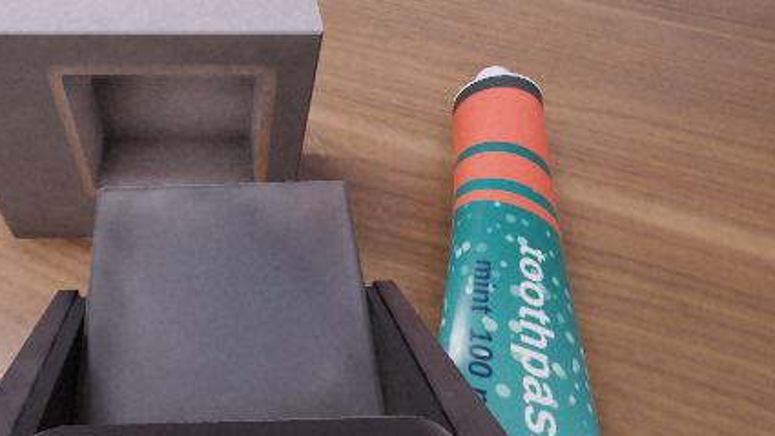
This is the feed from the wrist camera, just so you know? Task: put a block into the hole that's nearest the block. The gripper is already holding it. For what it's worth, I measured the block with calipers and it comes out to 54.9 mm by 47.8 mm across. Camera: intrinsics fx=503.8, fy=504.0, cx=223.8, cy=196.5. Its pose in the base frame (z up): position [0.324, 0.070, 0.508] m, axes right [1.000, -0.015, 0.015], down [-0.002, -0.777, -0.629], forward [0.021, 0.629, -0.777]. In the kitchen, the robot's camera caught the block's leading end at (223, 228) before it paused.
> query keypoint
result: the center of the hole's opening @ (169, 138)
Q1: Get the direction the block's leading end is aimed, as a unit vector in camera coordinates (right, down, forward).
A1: [-0.03, -0.87, 0.49]
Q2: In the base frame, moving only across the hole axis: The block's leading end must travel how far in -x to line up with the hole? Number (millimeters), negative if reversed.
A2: +16.5
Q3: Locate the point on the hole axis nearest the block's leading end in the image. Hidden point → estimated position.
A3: (161, 240)
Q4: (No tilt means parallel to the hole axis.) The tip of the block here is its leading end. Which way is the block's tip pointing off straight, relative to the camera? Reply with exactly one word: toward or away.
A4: toward
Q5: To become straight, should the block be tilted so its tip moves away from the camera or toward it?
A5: It should be tilted so its tip moves away from the camera.
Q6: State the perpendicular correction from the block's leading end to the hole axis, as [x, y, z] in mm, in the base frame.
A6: [-16.5, 0.0, -5.5]
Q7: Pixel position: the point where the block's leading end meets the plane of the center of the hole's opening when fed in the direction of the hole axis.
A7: (221, 126)
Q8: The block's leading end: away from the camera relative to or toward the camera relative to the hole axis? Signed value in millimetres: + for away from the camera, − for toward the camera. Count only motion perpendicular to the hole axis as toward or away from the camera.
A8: -6.3
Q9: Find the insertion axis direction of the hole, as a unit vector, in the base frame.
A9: [0.00, 1.00, 0.00]
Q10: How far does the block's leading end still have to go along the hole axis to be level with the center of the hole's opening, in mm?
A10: 38.7 mm
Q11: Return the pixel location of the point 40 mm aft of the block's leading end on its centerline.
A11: (228, 392)
